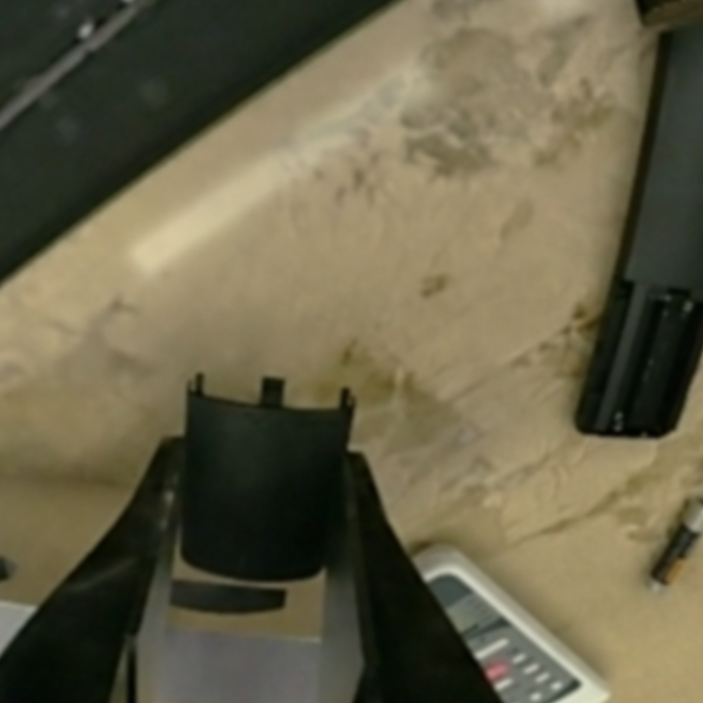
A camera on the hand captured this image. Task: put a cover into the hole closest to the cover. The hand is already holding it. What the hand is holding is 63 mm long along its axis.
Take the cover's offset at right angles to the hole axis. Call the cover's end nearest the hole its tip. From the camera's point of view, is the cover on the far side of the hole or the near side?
The near side
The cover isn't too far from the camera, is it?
No, it isn't.
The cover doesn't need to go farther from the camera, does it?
Yes, it does.
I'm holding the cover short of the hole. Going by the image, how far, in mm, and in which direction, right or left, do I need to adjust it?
10 mm, left
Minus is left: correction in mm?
-10 mm
